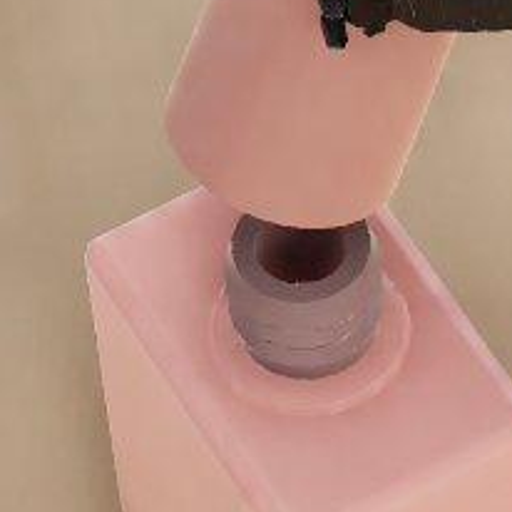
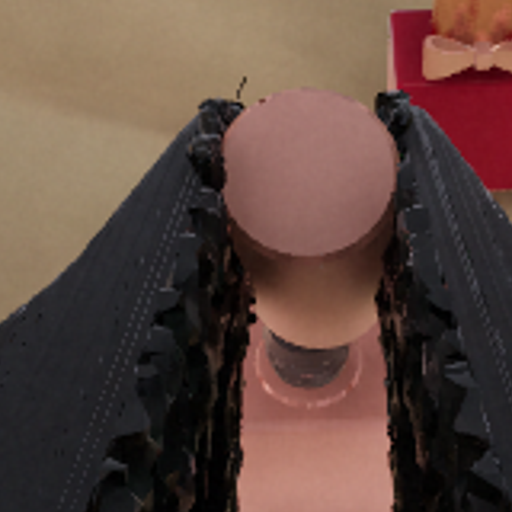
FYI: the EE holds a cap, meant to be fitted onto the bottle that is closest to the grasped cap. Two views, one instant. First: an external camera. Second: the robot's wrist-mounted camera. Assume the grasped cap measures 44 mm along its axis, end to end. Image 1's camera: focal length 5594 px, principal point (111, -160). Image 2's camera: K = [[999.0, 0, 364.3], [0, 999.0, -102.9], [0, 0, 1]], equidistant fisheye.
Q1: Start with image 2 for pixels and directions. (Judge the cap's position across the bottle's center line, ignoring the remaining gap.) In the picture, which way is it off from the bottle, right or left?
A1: right
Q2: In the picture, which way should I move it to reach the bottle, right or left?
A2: left
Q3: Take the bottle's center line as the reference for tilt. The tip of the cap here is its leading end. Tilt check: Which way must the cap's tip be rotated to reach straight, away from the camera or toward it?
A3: The tip must be rotated 21.8° toward the camera.
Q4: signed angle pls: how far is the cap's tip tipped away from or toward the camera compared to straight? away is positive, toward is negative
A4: +21.8°
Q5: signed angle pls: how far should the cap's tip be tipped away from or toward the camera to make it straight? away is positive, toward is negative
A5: -21.8°
